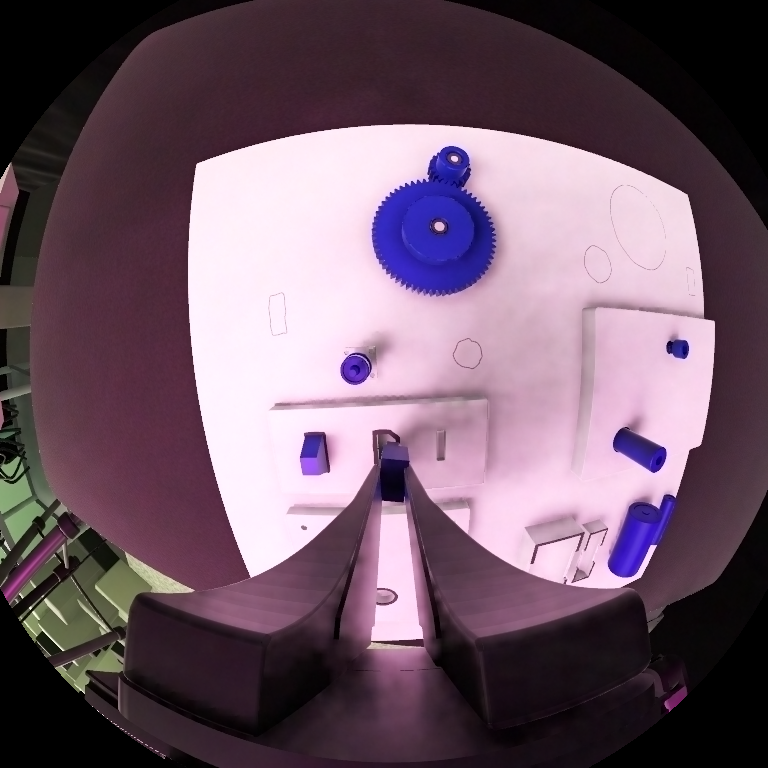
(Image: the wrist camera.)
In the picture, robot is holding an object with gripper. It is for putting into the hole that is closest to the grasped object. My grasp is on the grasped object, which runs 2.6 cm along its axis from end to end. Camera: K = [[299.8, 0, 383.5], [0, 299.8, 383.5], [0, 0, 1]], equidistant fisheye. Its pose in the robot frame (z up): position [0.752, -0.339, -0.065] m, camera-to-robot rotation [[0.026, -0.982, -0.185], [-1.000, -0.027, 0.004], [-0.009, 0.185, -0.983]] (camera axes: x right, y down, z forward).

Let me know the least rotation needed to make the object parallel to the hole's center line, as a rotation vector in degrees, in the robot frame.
[1, -1, 0]
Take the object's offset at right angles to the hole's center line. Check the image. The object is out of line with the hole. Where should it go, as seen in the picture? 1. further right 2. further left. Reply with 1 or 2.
2
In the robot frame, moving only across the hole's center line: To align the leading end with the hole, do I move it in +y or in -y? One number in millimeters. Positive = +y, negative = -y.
3.2
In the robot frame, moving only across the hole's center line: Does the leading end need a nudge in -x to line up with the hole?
No
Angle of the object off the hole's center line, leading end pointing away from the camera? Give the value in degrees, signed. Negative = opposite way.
1
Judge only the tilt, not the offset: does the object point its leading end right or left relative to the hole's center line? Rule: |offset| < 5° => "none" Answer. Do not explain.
none
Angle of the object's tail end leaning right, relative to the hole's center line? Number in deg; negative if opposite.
-1
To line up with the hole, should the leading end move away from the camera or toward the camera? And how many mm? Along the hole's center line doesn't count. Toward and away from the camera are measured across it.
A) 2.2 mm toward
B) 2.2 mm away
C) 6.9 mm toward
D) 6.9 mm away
A
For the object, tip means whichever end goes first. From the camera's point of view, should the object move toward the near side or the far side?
Toward the near side.
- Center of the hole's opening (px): [386, 450]
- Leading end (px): [393, 456]
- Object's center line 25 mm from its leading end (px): [392, 479]
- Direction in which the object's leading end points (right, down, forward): [0.03, -0.17, 0.98]
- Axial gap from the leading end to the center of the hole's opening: 3.6 mm
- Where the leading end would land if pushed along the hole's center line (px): [392, 454]
